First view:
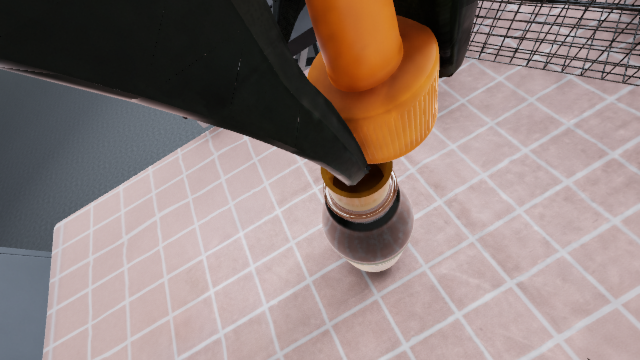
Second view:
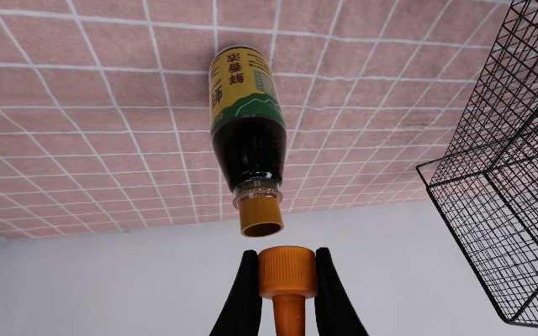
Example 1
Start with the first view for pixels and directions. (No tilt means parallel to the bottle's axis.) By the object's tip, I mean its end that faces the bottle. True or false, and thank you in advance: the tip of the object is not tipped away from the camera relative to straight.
False

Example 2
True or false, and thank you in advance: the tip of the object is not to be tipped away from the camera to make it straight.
True

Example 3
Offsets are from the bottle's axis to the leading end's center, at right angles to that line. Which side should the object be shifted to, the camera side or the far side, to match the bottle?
The camera side, 6.5 mm.

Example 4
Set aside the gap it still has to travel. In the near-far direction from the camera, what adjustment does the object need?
Move it nearer the camera.

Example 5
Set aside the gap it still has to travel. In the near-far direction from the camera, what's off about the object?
It's too far from the camera.

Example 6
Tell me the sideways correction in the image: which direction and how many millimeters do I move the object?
Left, 8.8 mm

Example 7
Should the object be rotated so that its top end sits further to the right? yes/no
yes
